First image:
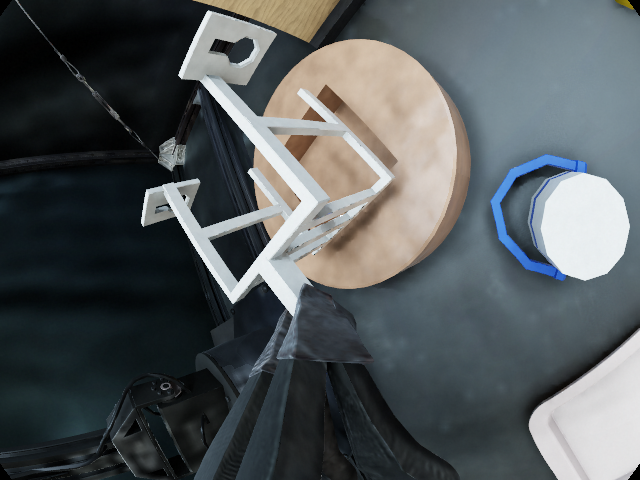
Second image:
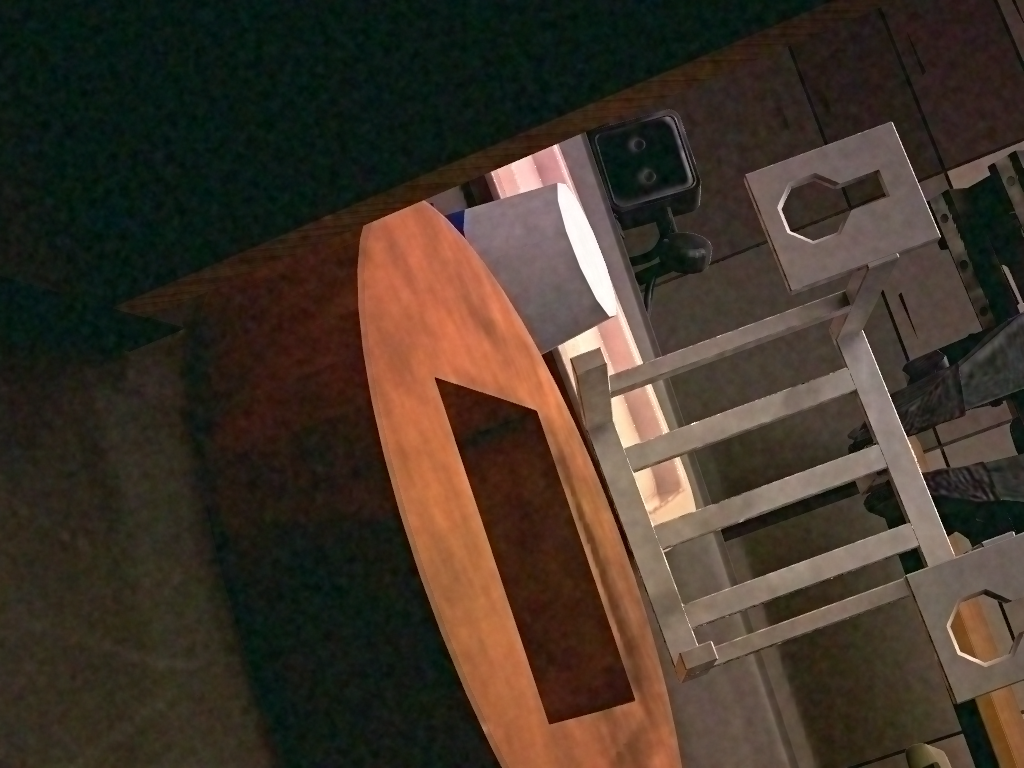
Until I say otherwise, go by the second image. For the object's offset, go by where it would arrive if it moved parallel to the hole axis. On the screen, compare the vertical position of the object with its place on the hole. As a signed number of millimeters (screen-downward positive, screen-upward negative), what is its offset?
+2.6 mm
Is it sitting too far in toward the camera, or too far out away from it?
Too far out away from it
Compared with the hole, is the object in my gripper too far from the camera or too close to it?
It's too far from the camera.
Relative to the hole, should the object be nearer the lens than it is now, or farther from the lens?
Nearer
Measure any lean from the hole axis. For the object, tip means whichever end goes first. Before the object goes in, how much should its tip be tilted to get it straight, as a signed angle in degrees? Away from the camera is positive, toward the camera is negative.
+13°
